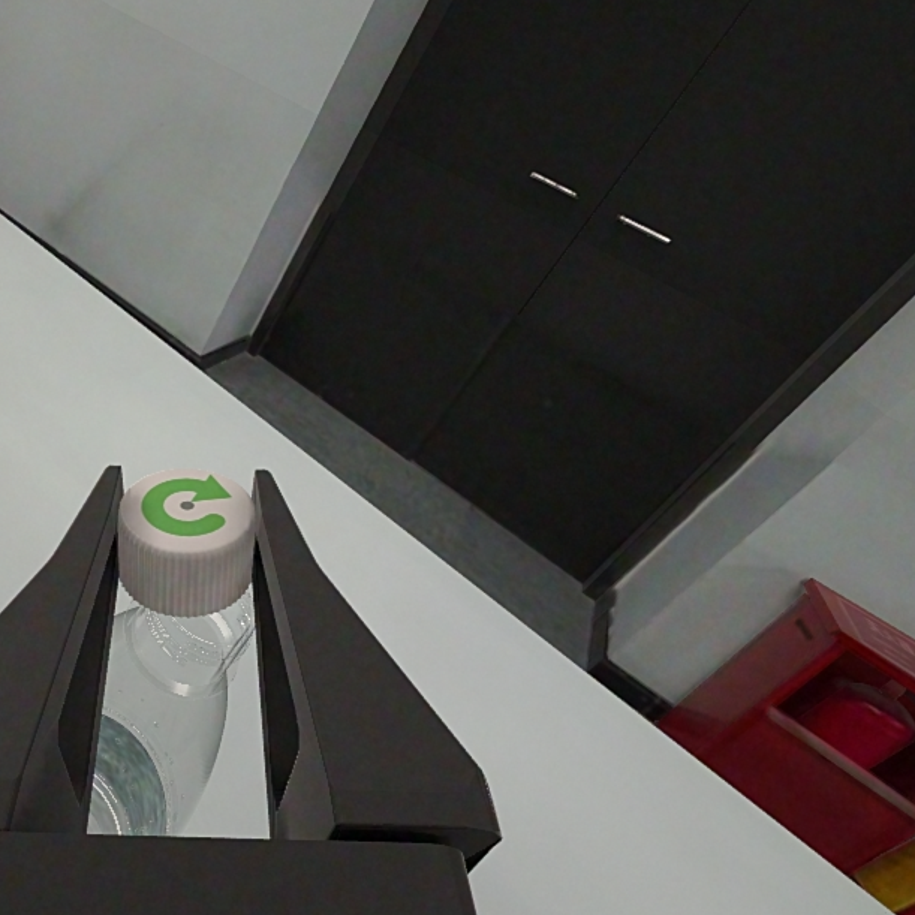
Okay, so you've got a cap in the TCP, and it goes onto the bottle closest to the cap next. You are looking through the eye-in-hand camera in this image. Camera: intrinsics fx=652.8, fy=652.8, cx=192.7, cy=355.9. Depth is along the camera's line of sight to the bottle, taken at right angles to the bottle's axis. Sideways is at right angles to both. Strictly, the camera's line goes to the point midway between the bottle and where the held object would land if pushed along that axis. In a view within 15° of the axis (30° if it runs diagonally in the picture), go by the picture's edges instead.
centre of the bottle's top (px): (207, 597)
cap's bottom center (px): (185, 564)
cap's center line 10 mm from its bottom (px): (186, 530)
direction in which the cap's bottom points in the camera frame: [-0.03, 0.91, 0.42]
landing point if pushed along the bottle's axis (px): (164, 600)
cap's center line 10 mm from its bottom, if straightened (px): (202, 535)

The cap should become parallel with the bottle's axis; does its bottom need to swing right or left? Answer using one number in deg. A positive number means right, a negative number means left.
-21

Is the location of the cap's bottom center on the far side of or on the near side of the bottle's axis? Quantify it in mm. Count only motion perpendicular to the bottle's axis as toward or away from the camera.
9.1 mm to the near side
